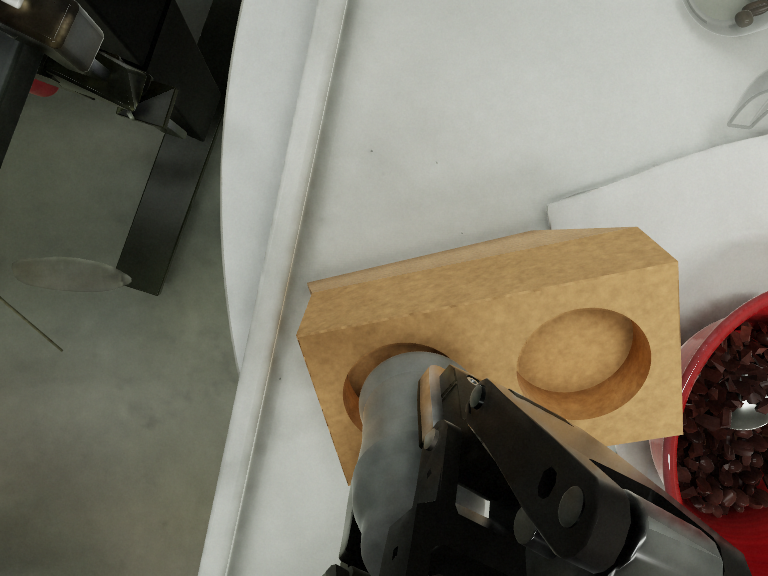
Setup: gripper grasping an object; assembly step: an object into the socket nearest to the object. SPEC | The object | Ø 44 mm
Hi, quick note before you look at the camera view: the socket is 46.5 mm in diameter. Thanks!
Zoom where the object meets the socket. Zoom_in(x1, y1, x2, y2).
zoom_in(220, 250, 530, 560)
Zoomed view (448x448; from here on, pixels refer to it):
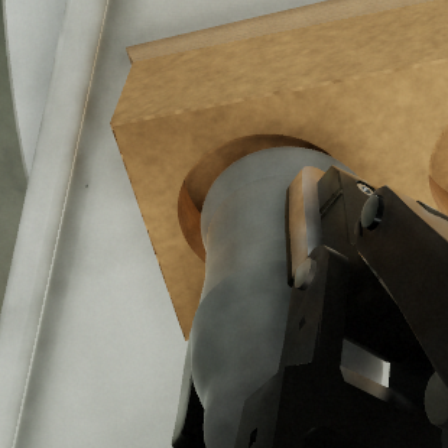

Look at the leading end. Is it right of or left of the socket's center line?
right

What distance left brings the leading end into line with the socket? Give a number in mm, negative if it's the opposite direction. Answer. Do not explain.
5.2

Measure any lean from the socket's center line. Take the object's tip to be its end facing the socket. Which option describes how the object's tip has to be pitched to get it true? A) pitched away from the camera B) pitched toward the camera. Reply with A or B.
B

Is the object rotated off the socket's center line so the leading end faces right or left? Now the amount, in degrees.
right, 1°

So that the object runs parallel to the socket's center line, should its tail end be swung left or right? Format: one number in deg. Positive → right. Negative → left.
1

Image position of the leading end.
[288, 223]

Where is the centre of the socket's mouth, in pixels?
[268, 213]

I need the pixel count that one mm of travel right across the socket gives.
3.9

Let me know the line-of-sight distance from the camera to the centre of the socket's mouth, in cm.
21.0 cm

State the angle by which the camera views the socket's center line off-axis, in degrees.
36°

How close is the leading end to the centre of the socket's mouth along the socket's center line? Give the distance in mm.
4.2 mm

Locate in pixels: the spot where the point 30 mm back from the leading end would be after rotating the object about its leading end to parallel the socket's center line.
[290, 307]

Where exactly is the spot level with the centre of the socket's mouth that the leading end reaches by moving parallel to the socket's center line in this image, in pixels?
[288, 213]
